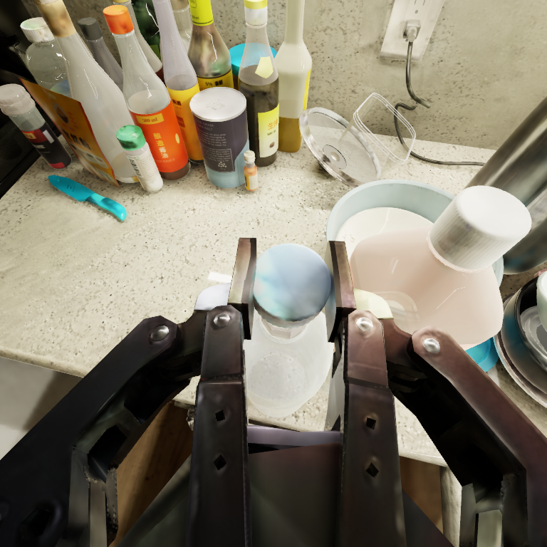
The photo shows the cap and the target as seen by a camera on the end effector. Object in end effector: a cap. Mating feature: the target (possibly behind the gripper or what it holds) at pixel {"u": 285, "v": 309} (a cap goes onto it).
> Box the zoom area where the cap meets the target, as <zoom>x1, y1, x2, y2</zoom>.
<zoom>200, 220, 380, 400</zoom>
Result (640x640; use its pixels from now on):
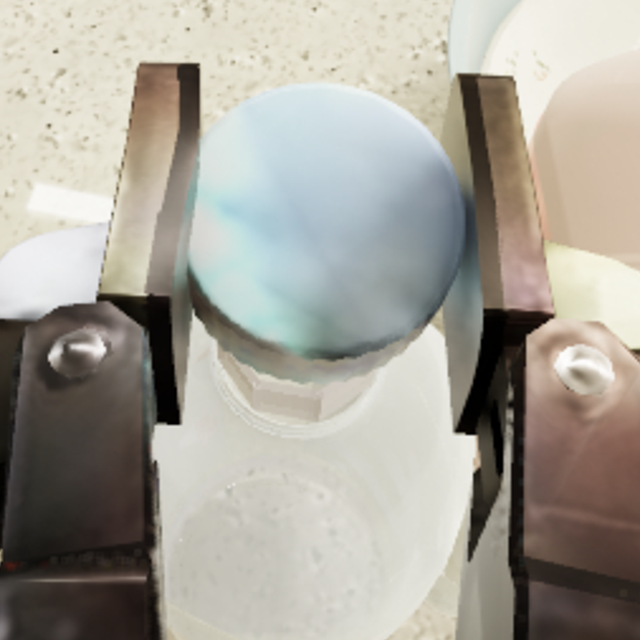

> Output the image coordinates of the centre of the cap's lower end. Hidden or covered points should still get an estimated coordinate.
(312, 251)

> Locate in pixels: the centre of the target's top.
(301, 316)

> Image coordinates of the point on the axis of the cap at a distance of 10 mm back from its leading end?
(317, 225)

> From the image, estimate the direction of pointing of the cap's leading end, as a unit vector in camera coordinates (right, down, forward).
[-0.01, 0.35, 0.94]

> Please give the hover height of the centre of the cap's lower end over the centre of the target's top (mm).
36 mm

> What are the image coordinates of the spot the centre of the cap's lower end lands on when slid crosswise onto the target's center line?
(313, 204)

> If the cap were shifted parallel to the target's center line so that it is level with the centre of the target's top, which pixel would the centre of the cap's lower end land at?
(300, 356)

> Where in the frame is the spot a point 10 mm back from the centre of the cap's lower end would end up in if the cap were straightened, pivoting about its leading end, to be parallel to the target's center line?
(317, 211)

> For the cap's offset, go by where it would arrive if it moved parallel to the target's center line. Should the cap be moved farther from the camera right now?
Yes

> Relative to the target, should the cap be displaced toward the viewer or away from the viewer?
Away from the viewer

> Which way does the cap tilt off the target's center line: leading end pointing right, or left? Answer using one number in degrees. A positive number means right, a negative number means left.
-1

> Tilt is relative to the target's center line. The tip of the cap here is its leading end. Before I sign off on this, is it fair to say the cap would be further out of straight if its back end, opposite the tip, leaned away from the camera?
No

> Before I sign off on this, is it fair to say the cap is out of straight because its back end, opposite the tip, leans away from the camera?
No
